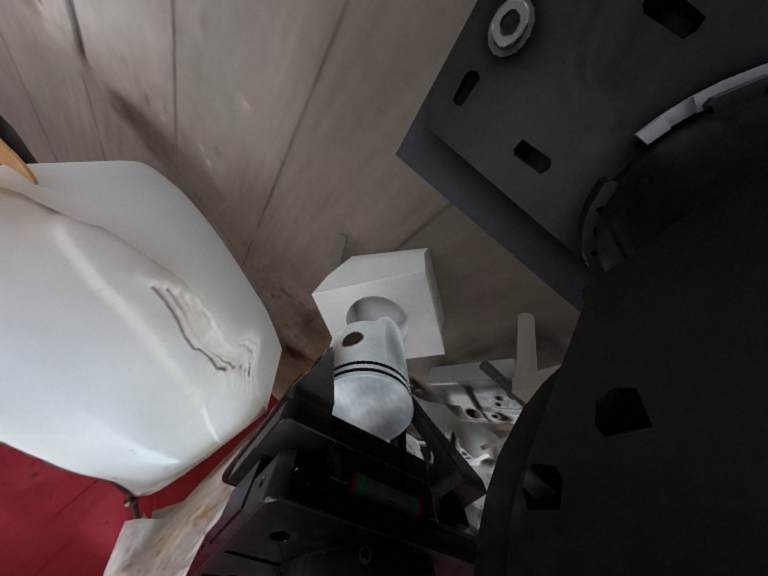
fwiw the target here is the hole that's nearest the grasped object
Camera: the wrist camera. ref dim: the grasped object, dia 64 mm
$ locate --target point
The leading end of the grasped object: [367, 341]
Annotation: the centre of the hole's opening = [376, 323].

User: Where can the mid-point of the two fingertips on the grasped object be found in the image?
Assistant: [365, 376]

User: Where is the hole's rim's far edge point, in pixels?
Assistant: [370, 346]

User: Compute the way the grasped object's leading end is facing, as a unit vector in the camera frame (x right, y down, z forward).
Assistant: [-0.03, -0.41, 0.91]

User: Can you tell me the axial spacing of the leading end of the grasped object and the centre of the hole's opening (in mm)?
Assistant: 37.3

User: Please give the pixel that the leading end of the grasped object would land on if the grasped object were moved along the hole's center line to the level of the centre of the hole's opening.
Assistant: [374, 318]

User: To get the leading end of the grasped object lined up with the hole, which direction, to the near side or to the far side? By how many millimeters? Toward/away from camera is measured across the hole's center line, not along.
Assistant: 6.1 mm to the far side

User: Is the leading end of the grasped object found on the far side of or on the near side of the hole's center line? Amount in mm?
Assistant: 6.1 mm to the near side

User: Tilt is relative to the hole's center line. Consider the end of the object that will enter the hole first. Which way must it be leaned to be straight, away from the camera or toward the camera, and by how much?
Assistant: Toward the camera, 6°

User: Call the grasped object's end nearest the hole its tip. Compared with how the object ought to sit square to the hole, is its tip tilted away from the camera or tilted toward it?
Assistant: Away from the camera

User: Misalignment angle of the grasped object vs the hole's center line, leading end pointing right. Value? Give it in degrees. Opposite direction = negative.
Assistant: -8
